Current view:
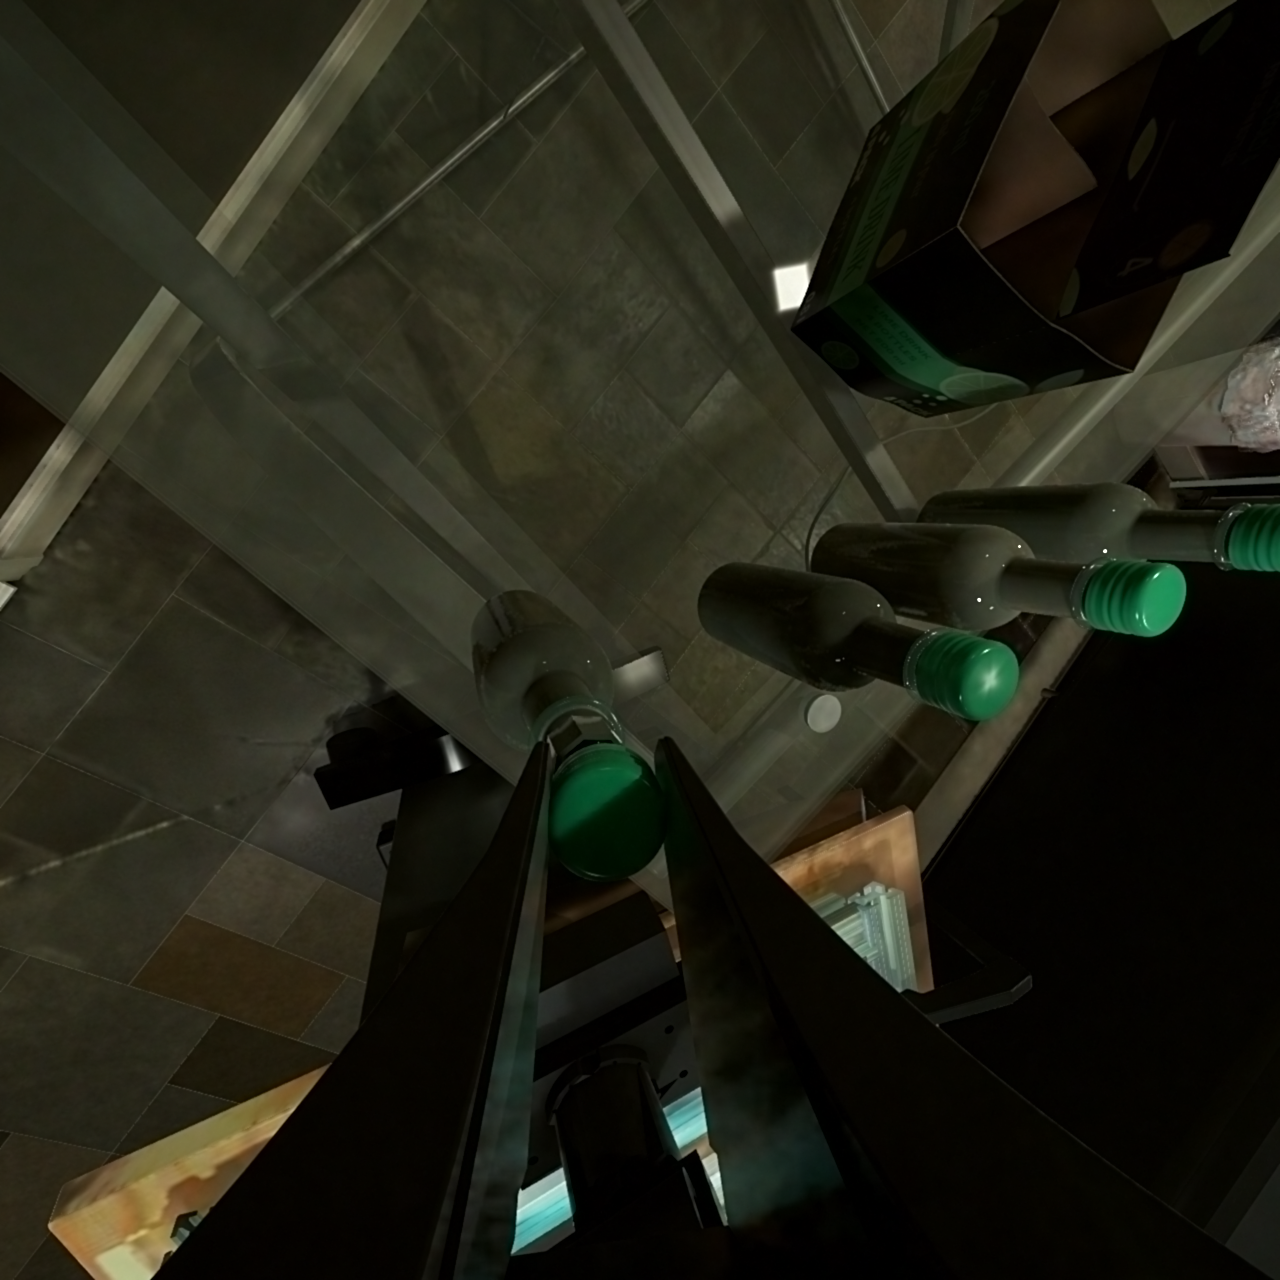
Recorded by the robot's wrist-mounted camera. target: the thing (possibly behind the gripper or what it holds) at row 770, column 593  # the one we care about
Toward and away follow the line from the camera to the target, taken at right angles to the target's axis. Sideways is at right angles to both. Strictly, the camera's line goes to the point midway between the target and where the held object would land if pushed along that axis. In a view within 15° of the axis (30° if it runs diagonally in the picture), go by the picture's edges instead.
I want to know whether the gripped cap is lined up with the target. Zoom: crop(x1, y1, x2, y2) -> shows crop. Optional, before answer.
crop(540, 700, 710, 870)
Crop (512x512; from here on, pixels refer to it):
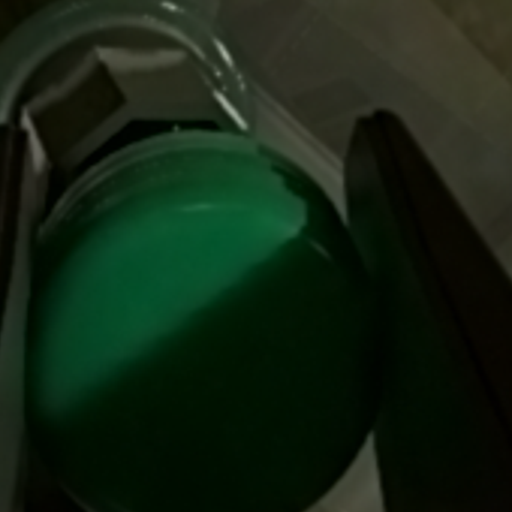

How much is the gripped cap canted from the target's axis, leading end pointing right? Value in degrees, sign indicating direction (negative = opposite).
6

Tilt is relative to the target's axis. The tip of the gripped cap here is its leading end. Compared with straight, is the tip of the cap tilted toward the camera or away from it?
The tip is tilted 15° away from the camera.

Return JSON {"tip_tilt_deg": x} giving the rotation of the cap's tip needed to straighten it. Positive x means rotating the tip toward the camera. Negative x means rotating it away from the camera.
{"tip_tilt_deg": 15}

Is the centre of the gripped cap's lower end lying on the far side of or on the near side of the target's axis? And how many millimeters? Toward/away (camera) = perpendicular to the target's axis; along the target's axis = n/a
4 mm to the far side

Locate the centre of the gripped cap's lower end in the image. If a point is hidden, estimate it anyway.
[194, 295]

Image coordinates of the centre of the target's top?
[159, 212]

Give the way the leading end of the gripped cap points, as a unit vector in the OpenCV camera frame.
[-0.11, -0.03, 0.99]

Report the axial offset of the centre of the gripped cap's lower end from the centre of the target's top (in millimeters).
7

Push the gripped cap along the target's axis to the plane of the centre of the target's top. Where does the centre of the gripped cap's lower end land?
[170, 251]
